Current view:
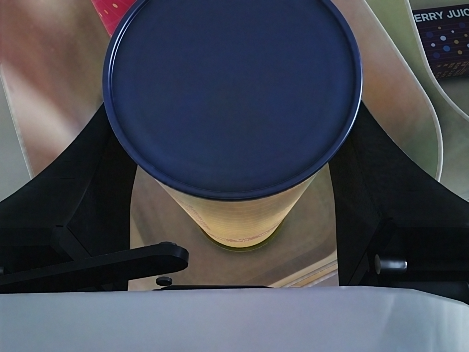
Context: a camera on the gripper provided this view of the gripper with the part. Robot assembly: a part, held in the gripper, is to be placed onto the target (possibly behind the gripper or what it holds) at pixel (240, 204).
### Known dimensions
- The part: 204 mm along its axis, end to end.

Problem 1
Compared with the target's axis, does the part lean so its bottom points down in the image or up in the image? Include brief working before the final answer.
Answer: Bottom at (239, 202)
50 mm back along its center line: (238, 189)
If it were straight, that would be at (236, 182)
The difference has a component of 7.1 px down in the image
At about 1.52 px/mm, that's 7.1 / 1.52 = 4.7 mm
Its rear end leans asin(4.7 / 50) = 5° that way, so its bottom points up in the image
Answer: up
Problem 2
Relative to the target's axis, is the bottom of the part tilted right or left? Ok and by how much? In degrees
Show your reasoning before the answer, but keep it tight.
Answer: Bottom at (239, 202)
50 mm back along its center line: (238, 189)
If it were straight, that would be at (236, 182)
The difference has a component of 1.7 px right
At about 1.59 px/mm, that's 1.7 / 1.59 = 1.1 mm
Its rear end leans asin(1.1 / 50) = 1° that way, so its bottom points left
Answer: 1 deg left
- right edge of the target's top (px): (286, 204)
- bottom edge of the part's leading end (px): (239, 247)
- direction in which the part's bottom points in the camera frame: [0.02, 0.23, 0.97]
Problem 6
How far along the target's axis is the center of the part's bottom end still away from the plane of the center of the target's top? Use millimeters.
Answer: Can't tell exactly from nearly end-on: about 3 to 36 mm. A look from the side would settle it.
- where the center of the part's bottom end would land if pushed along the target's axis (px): (239, 205)
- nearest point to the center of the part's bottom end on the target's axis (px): (239, 202)
